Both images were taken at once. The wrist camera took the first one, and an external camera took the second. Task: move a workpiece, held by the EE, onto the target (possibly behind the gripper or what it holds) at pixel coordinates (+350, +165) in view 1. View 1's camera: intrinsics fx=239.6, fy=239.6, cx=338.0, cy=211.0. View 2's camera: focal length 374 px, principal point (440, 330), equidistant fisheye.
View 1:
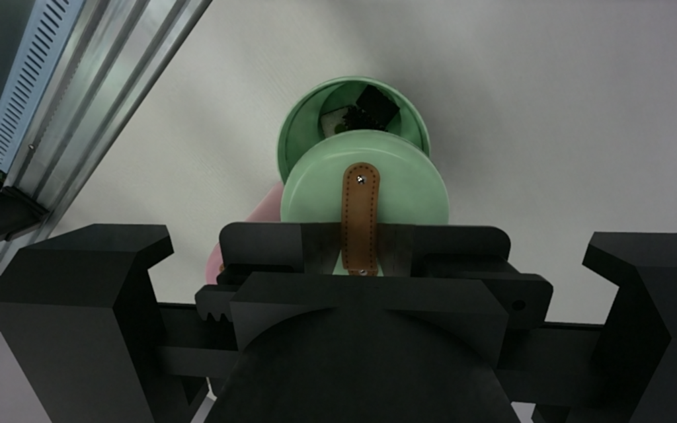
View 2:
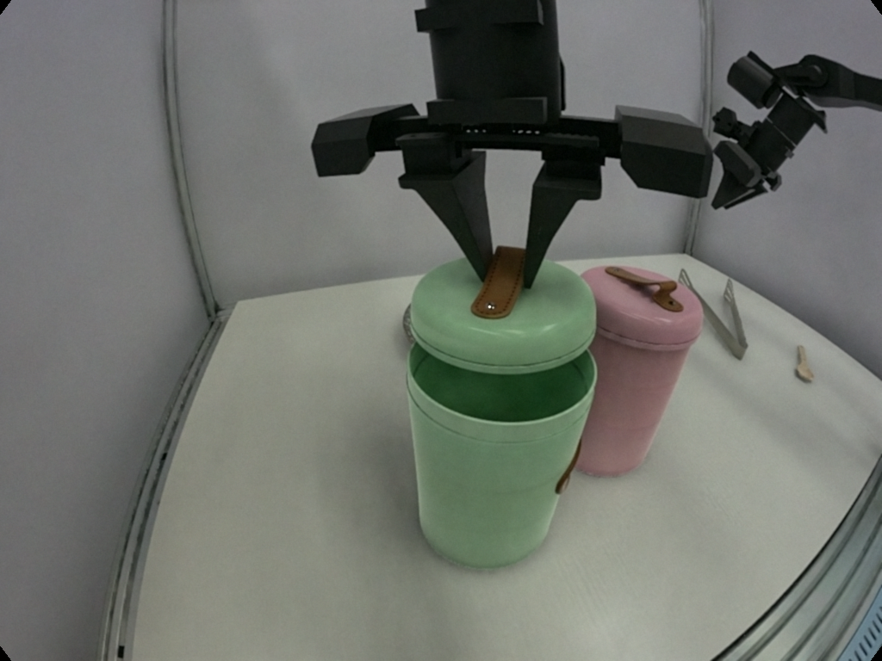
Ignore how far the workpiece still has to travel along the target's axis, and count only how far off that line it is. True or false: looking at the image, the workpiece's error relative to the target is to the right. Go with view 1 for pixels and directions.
True
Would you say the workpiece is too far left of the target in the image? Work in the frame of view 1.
No
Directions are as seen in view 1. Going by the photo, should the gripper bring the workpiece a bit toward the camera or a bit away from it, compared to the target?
A bit toward the camera, 31.3 mm.
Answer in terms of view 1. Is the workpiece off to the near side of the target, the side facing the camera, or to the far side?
far
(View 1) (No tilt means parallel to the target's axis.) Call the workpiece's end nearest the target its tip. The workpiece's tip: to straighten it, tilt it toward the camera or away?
Toward, by 2.8°.
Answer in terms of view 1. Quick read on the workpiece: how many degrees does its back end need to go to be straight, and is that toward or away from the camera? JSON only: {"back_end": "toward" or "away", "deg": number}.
{"back_end": "away", "deg": 2.8}
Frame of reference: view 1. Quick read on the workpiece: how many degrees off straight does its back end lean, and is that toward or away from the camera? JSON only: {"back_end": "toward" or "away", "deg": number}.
{"back_end": "toward", "deg": 2.8}
